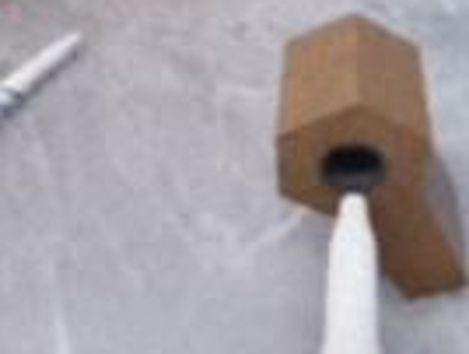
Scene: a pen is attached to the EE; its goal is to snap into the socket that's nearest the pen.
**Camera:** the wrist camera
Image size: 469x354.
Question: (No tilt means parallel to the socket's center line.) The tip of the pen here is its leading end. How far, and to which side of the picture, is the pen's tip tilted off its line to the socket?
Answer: 2.1° to the right

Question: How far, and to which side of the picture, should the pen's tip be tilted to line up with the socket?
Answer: 2.1° to the left

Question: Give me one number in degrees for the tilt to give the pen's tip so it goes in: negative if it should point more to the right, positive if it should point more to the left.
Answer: +2.1°

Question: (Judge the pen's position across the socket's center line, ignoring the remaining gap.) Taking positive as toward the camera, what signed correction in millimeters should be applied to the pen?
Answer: +2.8 mm

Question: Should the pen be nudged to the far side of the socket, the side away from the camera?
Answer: No

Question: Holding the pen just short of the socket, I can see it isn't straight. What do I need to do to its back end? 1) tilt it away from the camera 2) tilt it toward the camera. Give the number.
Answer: 2

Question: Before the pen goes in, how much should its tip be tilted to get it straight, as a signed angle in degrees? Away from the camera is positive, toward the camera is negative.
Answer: +10.7°
